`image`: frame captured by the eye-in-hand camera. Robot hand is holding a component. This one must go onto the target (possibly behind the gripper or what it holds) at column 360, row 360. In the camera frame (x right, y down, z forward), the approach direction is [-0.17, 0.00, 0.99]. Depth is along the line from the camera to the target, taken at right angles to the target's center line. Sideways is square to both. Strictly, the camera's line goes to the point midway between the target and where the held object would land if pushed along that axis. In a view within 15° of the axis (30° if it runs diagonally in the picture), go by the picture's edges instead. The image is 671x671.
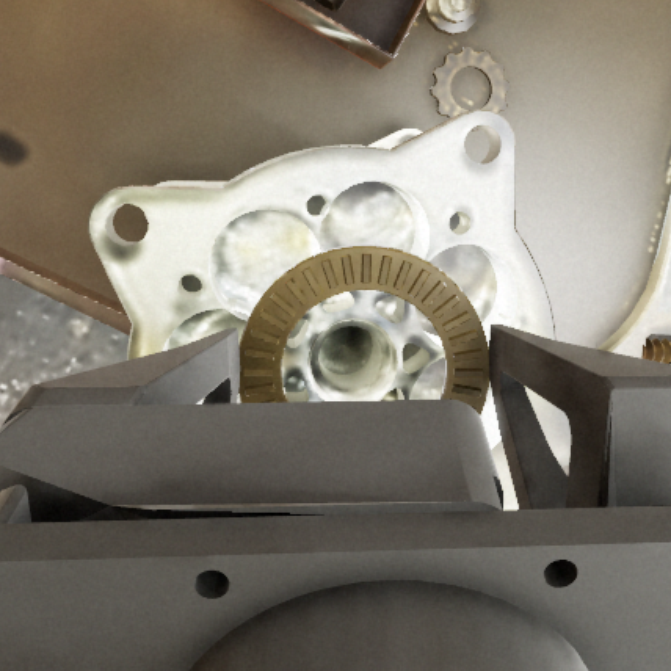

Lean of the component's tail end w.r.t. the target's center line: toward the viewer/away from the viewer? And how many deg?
0°

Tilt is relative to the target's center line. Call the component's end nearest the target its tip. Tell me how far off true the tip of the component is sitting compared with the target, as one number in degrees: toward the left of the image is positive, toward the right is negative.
-9°

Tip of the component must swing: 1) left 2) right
1

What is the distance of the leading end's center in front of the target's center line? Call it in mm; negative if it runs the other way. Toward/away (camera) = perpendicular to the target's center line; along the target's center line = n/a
+0.6
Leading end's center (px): (364, 368)
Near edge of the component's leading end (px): (303, 259)
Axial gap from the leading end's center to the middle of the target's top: 9.6 mm
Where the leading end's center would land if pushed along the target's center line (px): (358, 359)
